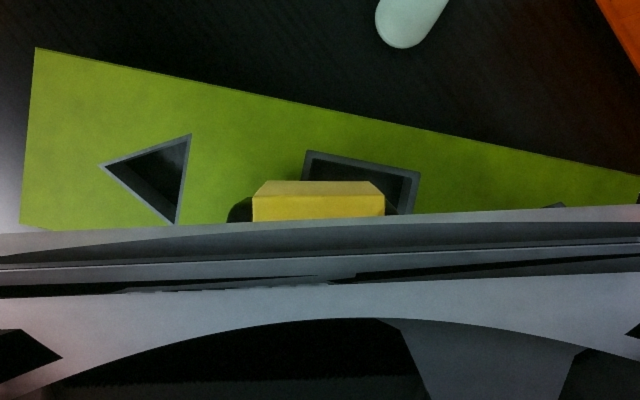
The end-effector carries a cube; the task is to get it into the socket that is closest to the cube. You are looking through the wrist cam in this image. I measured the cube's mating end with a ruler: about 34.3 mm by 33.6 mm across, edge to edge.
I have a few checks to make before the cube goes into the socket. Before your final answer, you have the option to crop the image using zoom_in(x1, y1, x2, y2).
zoom_in(160, 10, 480, 330)
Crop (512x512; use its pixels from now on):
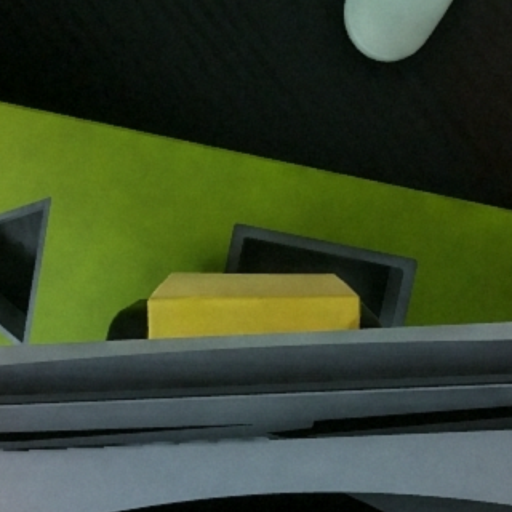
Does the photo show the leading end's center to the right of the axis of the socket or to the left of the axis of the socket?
left
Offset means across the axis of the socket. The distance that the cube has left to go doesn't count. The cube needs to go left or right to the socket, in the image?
Right
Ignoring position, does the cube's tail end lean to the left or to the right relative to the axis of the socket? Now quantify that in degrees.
1.0 degrees right
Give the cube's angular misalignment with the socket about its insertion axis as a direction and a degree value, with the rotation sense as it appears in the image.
anticlockwise 11.3 deg
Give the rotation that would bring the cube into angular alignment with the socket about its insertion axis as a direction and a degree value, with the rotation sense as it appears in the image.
clockwise 11.3 deg
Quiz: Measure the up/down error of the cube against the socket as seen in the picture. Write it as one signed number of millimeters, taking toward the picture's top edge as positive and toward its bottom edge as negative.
-3.2 mm
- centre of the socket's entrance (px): (308, 331)
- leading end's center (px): (254, 353)
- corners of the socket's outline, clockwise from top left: (244, 235), (408, 269), (370, 423), (211, 391)
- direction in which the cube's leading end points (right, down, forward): [-0.01, -0.16, 0.99]
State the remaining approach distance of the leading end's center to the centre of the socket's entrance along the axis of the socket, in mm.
Can't tell exactly from nearly end-on: roughly 0 to 11 mm. A look from the side would settle it.
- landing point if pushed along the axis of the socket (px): (254, 346)
